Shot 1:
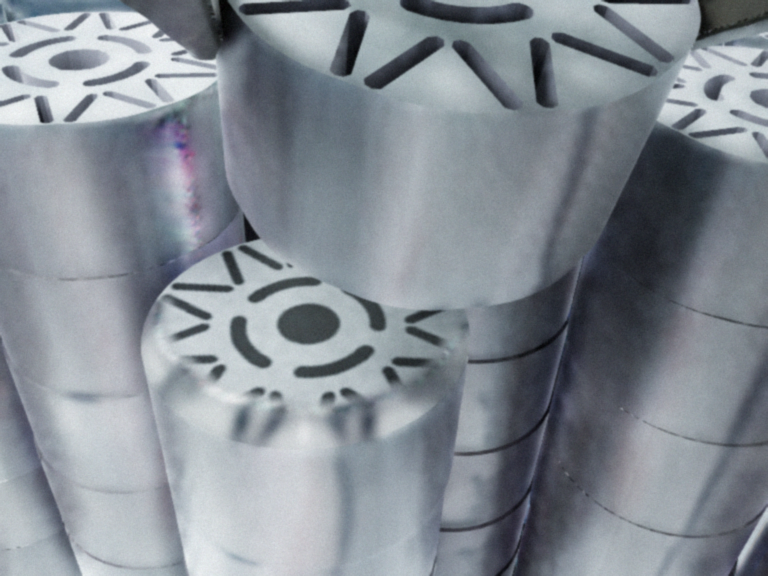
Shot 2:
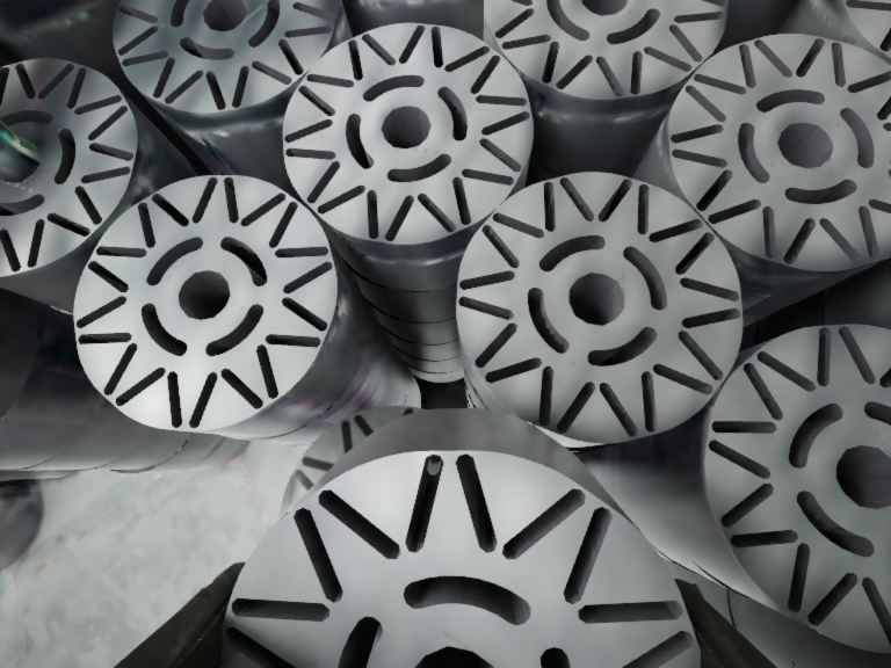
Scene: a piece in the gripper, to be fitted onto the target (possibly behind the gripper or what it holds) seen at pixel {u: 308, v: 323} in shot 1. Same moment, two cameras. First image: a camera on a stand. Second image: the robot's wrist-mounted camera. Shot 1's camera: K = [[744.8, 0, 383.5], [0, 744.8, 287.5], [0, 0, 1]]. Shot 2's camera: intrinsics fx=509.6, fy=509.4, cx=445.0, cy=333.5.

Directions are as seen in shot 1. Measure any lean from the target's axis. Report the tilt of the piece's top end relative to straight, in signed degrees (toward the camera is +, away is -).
+14°
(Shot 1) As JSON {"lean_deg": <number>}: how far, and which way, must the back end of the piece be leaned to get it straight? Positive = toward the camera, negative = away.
{"lean_deg": -14}
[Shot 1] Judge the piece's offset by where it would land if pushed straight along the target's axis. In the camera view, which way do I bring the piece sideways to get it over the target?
To the left
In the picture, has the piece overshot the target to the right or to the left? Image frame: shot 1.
It has overshot to the right.
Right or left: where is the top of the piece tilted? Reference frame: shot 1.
right
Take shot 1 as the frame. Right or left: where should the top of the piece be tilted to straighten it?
left
